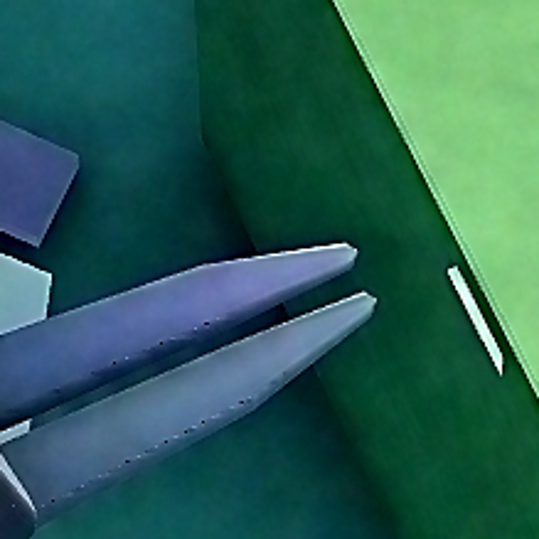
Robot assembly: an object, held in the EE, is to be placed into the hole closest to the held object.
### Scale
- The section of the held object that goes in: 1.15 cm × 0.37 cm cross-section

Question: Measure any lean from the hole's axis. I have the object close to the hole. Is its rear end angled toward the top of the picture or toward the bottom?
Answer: Bottom

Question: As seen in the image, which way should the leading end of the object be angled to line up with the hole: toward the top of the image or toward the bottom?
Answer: bottom

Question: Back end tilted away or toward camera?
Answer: away

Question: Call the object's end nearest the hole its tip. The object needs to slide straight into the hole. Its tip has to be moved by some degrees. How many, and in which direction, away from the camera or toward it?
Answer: 3 degrees, away from the camera.

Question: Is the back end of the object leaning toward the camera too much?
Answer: No

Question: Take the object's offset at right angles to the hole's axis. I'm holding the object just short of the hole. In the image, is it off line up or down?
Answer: up

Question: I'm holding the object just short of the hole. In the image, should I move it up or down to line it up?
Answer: down

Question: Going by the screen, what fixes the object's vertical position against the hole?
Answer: Bring it lower
